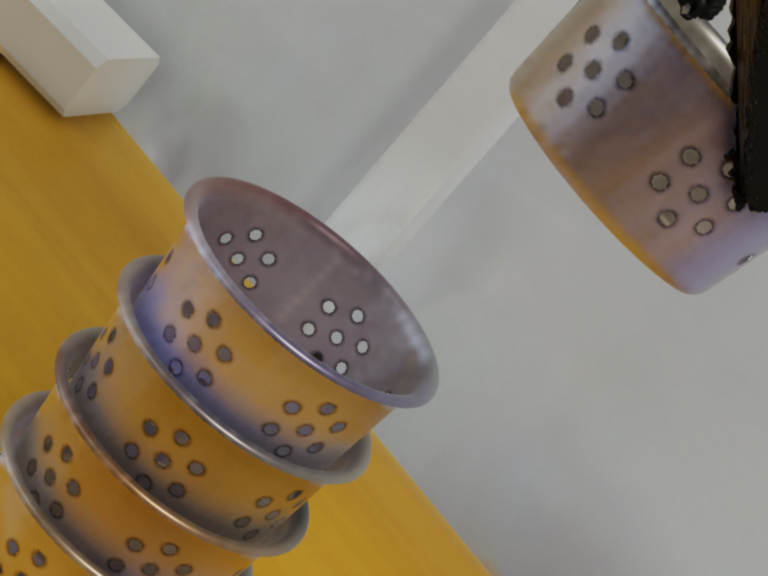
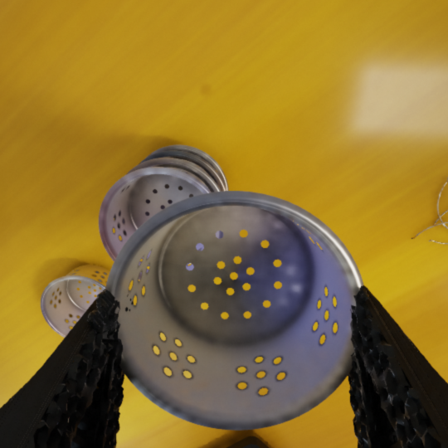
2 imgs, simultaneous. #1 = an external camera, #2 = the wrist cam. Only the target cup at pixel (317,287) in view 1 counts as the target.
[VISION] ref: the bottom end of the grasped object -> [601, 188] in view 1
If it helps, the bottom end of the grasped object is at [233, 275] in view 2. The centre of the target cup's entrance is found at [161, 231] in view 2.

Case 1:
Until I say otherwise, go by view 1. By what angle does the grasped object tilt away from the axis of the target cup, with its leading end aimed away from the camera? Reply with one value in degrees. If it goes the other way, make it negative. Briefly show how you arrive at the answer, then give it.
Leading end at [601, 188]
30 mm back along its center line: [712, 92]
If it were straight, that would be at [699, 81]
The difference has a component of 2.0 px farther from the camera
At about 0.88 px/mm, that's 2.0 / 0.88 = 2.3 mm
Its back end leans asin(2.3 / 30) = 4° that way, so its leading end points closer to the camera
Answer: -4
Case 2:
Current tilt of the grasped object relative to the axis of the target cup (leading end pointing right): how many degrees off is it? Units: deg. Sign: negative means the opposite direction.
-7
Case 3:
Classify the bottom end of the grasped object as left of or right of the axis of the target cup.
right
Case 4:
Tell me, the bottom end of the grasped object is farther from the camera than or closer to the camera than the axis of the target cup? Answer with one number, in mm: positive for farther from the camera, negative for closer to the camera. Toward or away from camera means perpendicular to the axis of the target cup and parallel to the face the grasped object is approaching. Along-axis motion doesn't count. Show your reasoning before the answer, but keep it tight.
View 1: leading end at [601, 188], target cup at [317, 287]
View 2: leading end at [233, 275], target cup at [161, 231]
Let g be the gap along the axis, d the offset away from view 1's camera, and s the offset to the right in view 1
s ≈ 32.0 mm
In view 1 it looks 53.7 mm out along the axis: 0.93 g + 0.36 d - 0.01 s = 53.7
In view 2 it looks 31.6 mm across the axis (right is positive): -1.0 d + 0.06 s = 31.6
Solving: g = 69.6 mm, d = -29.7 mm
Answer: -29.7
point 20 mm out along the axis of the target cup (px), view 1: [371, 225]
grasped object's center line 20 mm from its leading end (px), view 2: [233, 298]
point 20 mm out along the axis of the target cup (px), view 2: [154, 245]
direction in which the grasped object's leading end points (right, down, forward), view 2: [0.05, -0.26, 0.96]
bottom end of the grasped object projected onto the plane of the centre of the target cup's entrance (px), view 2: [235, 213]
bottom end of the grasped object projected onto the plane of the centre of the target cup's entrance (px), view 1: [391, 418]
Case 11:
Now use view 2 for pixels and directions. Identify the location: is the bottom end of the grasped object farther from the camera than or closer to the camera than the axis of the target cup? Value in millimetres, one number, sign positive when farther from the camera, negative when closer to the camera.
-22.8
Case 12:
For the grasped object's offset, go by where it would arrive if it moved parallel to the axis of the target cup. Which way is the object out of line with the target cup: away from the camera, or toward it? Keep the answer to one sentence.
It is out of line toward the camera.
